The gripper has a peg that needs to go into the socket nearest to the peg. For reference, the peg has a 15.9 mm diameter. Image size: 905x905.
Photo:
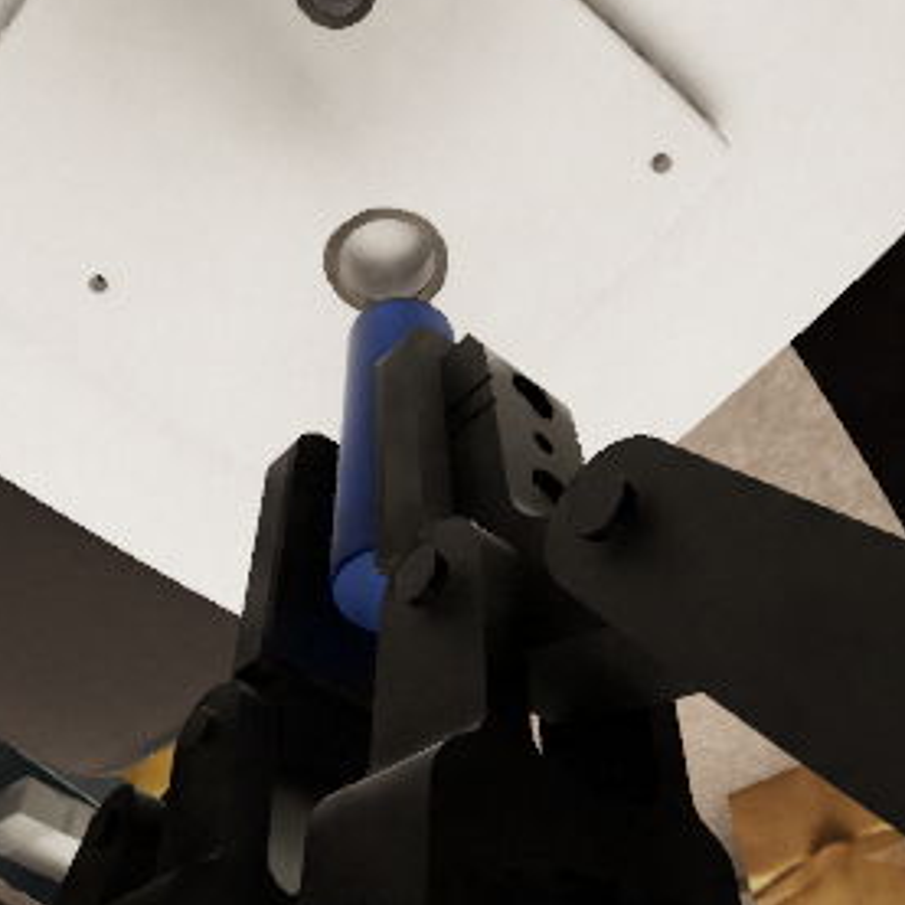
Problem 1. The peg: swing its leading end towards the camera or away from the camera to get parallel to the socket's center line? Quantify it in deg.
0°

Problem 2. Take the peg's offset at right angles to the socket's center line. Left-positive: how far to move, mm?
1.7 mm

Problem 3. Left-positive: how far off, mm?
-1.7 mm

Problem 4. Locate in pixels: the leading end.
x=401, y=341

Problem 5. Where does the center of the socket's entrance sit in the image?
x=387, y=263

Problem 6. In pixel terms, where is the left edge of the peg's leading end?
x=347, y=342

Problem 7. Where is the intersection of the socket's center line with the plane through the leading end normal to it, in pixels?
x=390, y=354

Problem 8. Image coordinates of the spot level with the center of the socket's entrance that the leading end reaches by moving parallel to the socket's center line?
x=396, y=251
